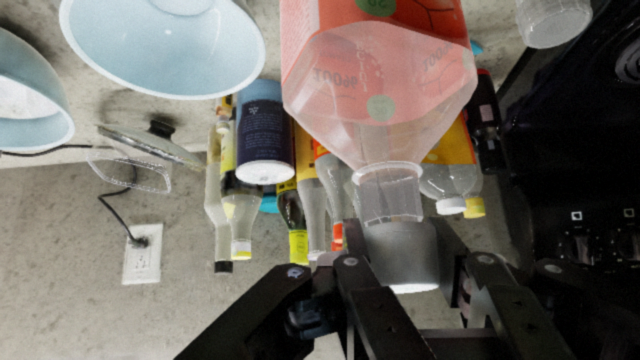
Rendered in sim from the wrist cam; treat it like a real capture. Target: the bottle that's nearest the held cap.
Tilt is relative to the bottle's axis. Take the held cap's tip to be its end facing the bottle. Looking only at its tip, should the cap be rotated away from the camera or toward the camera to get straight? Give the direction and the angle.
Toward the camera, 3.7°
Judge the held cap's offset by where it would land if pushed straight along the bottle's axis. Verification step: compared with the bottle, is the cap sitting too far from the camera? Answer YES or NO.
NO
